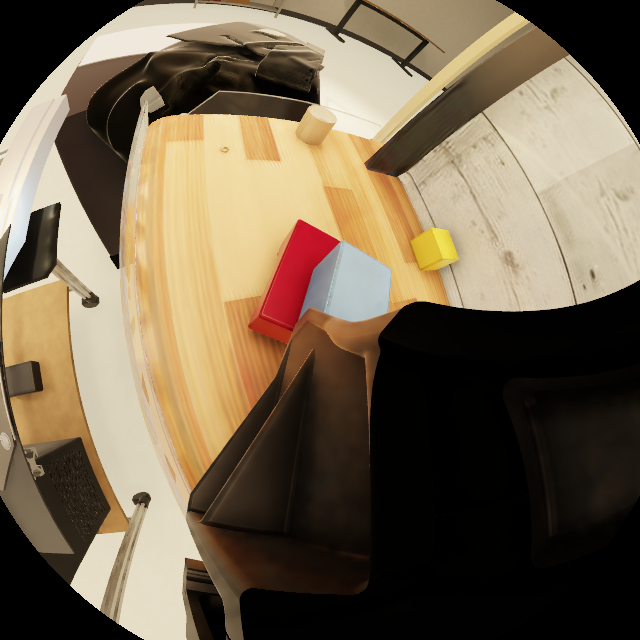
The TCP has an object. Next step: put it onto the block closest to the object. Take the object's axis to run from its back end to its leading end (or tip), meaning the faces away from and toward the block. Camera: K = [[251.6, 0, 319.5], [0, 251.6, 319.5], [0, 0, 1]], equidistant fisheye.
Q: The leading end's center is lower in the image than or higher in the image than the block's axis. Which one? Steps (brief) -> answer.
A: Leading end at (323, 333), block at (306, 273)
Gap along the axis ≈ 4.5 mm
Pushed straight on, it lands at (319, 334)
Its miss has a component of 59.7 px toward the bottom of the picture
Scale that way ≈ 1.98 px/mm
Offset = 59.7 / 1.98 = 30.2 mm
Final answer: Lower

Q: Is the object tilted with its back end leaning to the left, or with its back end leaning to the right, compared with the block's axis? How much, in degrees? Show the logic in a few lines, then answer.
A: Leading end at (323, 333)
20 mm back along its center line: (348, 320)
If it were straight, that would be at (347, 324)
The difference has a component of 1.1 px to the right
At about 2.16 px/mm, that's 1.1 / 2.16 = 0.5 mm
Its back end leans asin(0.5 / 20) = 1° that way, so its leading end points to the left
Final answer: Right, 1°

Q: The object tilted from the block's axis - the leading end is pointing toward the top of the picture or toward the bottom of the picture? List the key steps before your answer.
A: Leading end at (323, 333)
20 mm back along its center line: (348, 320)
If it were straight, that would be at (347, 324)
The difference has a component of 4.6 px toward the top of the picture
At about 2.49 px/mm, that's 4.6 / 2.49 = 1.8 mm
Its back end leans asin(1.8 / 20) = 5° that way, so its leading end points toward the bottom of the picture
Final answer: Down

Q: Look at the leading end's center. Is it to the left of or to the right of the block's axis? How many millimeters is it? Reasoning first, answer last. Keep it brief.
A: Leading end at (323, 333), block at (306, 273)
Gap along the axis ≈ 4.5 mm
Pushed straight on, it lands at (319, 334)
Its miss has a component of 13.4 px to the right
Scale that way ≈ 1.9 px/mm
Offset = 13.4 / 1.9 = 7.1 mm
Final answer: Right, 7.1 mm
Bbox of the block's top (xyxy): [257, 216, 344, 340]
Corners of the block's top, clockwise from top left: (299, 216), (344, 242), (316, 340), (257, 315)
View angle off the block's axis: 33°
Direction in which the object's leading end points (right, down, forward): [-0.47, 0.30, 0.83]
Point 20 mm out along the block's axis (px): (325, 256)
